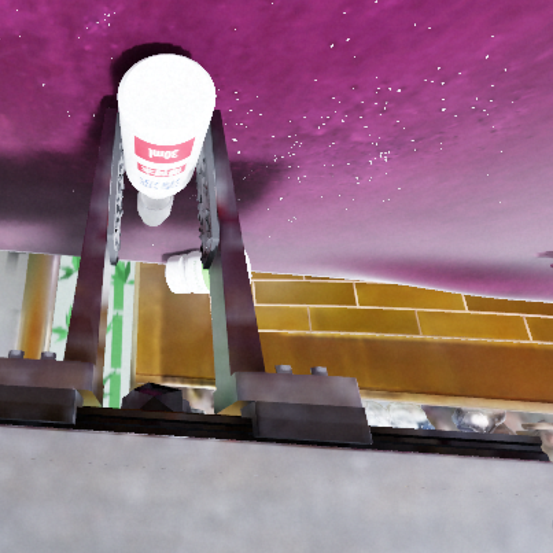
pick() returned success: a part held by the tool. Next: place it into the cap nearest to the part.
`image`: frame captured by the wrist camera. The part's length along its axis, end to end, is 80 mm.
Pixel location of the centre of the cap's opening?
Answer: (155,196)
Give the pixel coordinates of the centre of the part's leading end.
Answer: (157,184)
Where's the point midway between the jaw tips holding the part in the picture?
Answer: (161,132)
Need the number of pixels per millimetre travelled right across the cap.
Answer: 1.9
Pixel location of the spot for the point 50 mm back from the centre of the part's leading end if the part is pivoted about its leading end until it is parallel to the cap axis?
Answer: (165,123)
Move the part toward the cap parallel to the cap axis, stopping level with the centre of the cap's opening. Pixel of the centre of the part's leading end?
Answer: (155,202)
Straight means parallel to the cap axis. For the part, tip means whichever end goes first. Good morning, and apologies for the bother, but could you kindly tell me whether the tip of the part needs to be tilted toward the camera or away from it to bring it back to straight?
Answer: Toward
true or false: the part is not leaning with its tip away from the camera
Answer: false
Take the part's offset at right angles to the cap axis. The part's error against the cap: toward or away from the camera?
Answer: Toward
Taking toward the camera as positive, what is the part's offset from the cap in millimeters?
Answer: 3 mm
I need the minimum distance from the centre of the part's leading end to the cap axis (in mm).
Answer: 3 mm
